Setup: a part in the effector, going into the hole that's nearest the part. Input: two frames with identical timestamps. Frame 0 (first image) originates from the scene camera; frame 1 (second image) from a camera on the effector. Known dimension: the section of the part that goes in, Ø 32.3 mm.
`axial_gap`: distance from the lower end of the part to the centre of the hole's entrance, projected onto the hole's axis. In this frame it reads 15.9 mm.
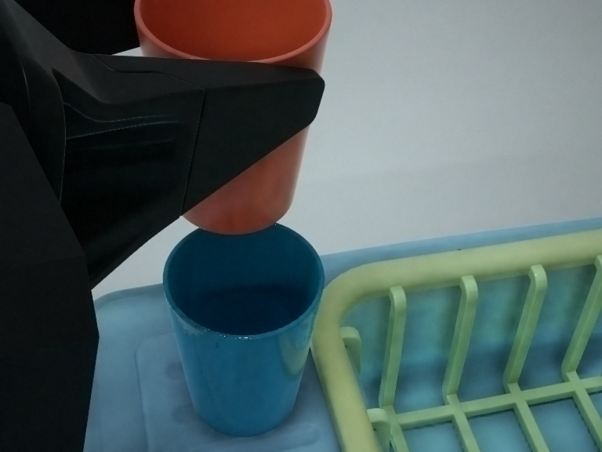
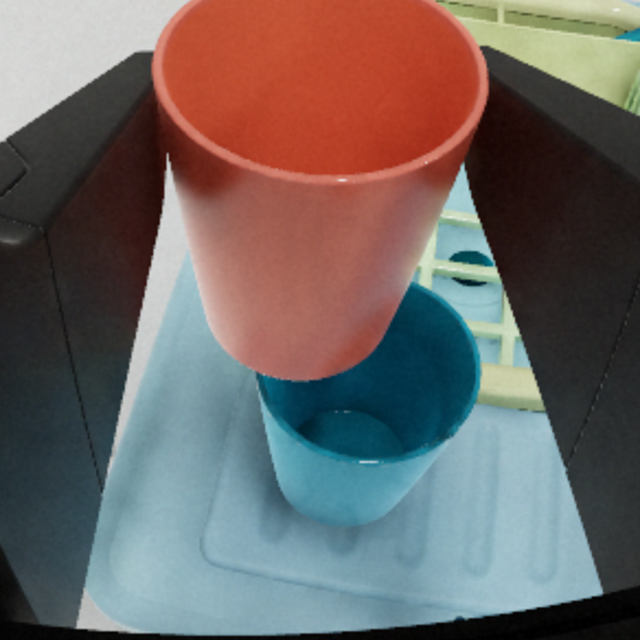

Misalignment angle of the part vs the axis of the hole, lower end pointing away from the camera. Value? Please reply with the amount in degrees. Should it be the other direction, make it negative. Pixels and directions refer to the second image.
-1

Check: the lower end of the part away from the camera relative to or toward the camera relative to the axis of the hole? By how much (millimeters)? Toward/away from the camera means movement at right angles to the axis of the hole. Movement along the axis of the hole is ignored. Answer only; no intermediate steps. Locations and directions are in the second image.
away, 0.7 mm
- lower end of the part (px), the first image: (232, 191)
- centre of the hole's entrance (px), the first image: (244, 274)
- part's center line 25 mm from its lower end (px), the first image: (233, 112)
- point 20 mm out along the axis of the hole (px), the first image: (243, 218)
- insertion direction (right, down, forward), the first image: [-0.04, 0.70, 0.71]
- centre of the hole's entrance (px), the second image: (369, 361)
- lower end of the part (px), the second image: (297, 302)
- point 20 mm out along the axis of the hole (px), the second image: (383, 303)
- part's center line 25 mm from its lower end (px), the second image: (307, 207)
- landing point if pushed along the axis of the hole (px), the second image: (294, 349)
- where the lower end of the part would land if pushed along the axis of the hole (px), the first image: (233, 235)

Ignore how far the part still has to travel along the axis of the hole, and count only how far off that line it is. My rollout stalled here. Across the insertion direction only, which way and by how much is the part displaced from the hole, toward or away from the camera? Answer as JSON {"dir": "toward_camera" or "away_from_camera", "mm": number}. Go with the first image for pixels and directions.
{"dir": "away_from_camera", "mm": 13.5}

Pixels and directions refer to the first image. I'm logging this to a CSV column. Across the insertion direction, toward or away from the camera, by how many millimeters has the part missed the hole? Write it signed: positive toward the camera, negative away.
-13.5

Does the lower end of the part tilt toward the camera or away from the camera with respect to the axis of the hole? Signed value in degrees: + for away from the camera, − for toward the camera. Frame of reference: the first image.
1

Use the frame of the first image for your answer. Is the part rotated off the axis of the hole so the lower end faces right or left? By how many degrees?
left, 1°
